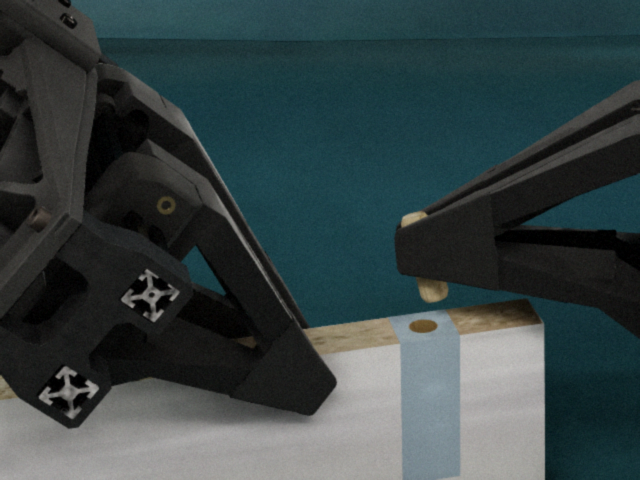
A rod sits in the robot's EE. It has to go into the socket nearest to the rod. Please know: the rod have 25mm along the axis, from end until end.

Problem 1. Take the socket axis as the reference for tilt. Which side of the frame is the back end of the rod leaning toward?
Left
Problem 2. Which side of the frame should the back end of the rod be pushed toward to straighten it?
Right
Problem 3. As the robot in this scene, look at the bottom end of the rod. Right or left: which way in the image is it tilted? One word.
right
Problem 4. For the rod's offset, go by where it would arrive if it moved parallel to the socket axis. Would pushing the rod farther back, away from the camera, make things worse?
Yes
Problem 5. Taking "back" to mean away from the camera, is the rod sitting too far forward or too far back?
too far back
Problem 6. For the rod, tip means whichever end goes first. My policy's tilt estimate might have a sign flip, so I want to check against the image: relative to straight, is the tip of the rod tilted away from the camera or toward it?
The tip is tilted toward the camera.
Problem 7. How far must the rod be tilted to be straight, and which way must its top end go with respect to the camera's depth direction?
11 degrees, top end toward the camera
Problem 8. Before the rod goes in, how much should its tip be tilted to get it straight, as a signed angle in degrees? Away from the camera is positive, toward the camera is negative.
+11°
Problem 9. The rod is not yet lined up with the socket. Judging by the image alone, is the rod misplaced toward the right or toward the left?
Toward the right
